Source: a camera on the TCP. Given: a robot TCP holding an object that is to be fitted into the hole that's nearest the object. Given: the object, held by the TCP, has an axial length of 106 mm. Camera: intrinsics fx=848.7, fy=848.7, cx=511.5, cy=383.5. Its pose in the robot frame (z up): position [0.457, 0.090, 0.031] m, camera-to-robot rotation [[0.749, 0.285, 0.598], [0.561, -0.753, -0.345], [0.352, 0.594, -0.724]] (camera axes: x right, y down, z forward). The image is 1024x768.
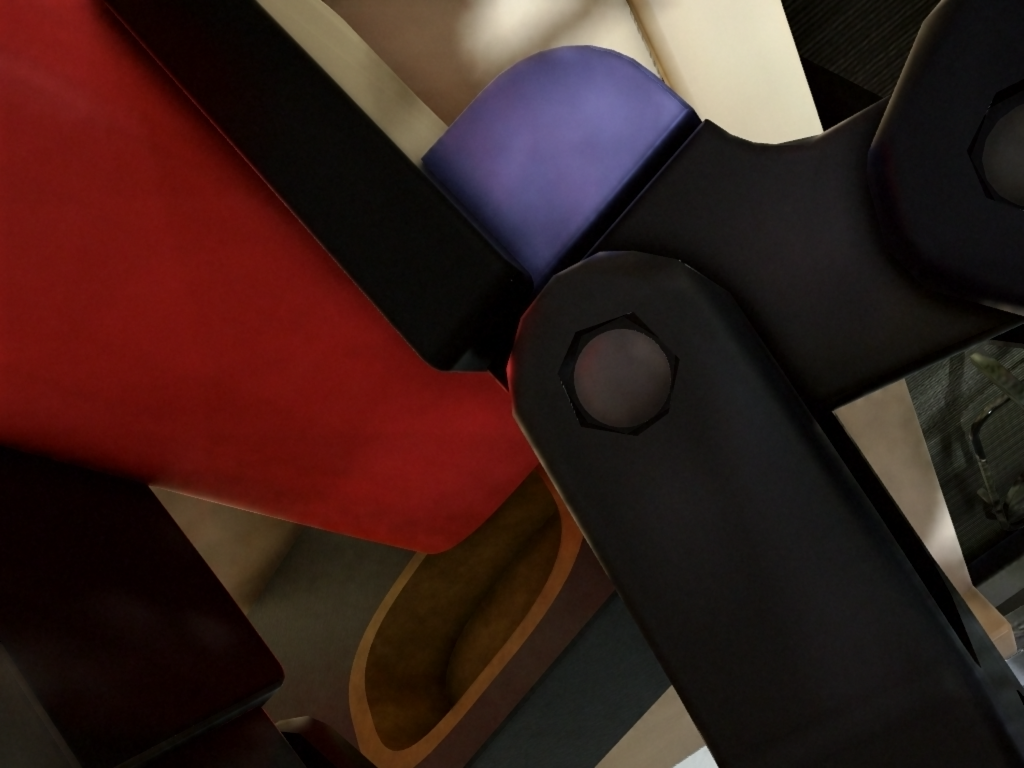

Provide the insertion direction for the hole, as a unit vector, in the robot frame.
[1.00, 0.00, 0.00]

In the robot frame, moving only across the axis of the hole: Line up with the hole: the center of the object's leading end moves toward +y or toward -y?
-y

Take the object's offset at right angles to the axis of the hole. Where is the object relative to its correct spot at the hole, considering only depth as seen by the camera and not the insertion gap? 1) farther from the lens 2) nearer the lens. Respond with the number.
2

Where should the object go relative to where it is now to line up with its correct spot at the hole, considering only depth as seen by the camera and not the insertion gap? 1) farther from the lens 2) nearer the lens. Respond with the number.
1

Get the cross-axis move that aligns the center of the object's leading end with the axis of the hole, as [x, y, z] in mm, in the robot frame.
[0.0, -23.6, 11.0]

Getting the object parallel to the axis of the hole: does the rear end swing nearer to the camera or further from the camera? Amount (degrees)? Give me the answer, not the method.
8° further

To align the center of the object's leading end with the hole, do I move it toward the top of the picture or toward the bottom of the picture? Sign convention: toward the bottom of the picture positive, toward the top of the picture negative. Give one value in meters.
0.0255
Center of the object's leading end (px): [505, 413]
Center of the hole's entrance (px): [453, 607]
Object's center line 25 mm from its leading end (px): [351, 348]
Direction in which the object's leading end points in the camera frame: [0.65, 0.30, 0.70]
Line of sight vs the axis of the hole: 53°
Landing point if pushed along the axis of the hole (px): [526, 420]
